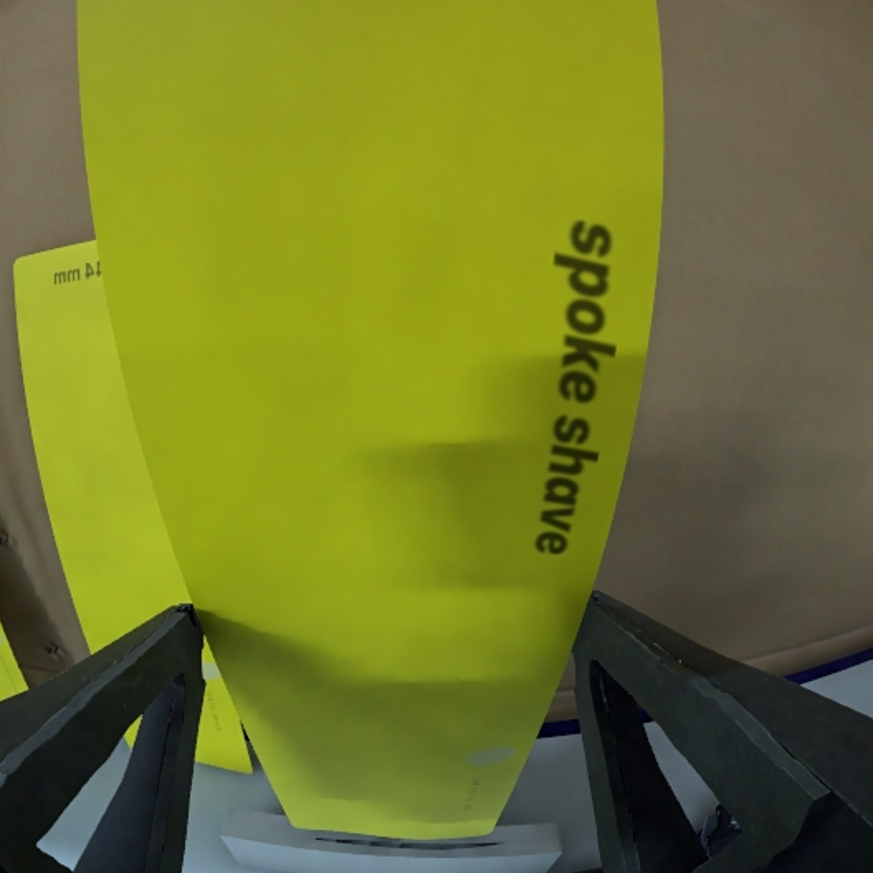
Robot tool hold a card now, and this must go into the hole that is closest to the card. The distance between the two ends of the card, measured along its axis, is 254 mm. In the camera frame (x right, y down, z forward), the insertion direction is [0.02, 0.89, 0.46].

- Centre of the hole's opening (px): (410, 846)
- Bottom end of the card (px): (391, 836)
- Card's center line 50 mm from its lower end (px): (390, 788)
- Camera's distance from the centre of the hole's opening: 22.1 cm
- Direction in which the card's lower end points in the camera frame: [0.04, 0.86, 0.51]
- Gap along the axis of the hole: 12.2 mm
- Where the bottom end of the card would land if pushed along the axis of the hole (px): (390, 846)
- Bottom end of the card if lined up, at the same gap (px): (412, 835)
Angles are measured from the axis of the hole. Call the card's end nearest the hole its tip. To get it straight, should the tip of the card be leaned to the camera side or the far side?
Lean it 4° to the camera side.
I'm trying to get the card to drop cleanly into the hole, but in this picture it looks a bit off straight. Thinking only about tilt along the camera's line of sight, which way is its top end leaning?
Toward the camera
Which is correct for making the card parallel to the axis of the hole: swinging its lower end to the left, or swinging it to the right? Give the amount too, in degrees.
Left, 1°
